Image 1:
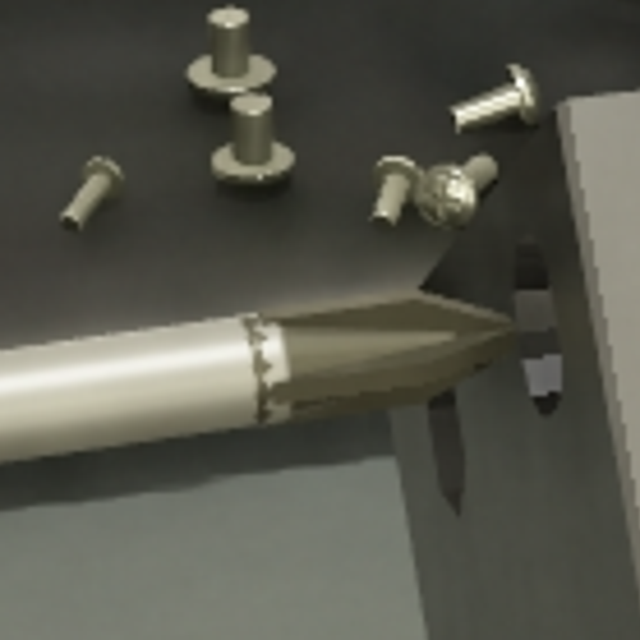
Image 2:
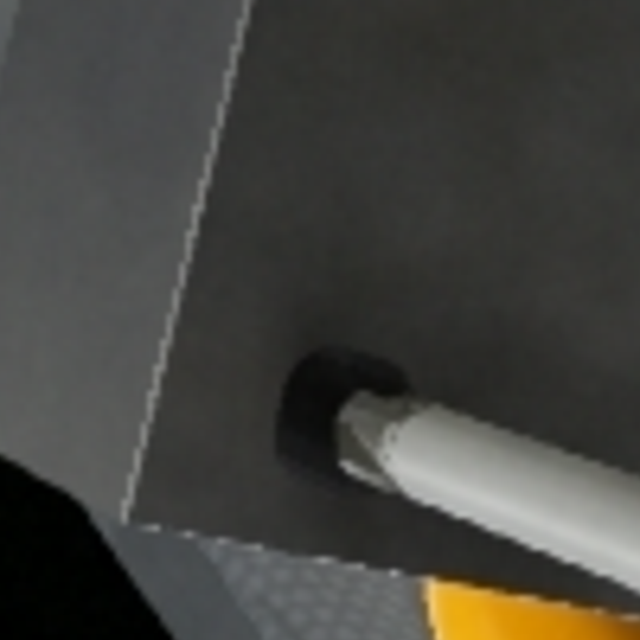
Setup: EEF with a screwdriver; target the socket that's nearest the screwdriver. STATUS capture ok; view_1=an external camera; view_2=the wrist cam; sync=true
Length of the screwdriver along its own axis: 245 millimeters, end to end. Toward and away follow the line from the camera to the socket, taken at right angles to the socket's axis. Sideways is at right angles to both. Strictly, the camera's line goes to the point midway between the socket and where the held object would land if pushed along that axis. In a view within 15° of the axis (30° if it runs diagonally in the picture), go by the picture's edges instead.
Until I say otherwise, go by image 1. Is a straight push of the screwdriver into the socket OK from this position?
Yes. It's lined up and straight, so slide it straight in.

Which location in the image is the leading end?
(512, 332)

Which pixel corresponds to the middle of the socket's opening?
(537, 326)

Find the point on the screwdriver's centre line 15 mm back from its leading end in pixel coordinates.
(224, 374)

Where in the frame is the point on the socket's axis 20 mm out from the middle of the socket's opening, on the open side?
(151, 376)

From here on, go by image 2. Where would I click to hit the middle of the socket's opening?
(344, 422)

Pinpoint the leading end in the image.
(349, 421)

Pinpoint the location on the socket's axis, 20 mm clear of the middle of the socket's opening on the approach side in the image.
(457, 471)

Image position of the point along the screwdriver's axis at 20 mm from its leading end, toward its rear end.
(470, 468)

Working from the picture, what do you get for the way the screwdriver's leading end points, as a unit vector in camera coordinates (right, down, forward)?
[-0.42, 0.06, 0.91]

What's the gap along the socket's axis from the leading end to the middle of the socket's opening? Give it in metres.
0.0013 m

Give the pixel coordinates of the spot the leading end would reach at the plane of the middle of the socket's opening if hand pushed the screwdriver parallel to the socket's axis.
(342, 418)

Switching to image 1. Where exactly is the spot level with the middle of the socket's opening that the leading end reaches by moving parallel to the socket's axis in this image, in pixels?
(538, 329)
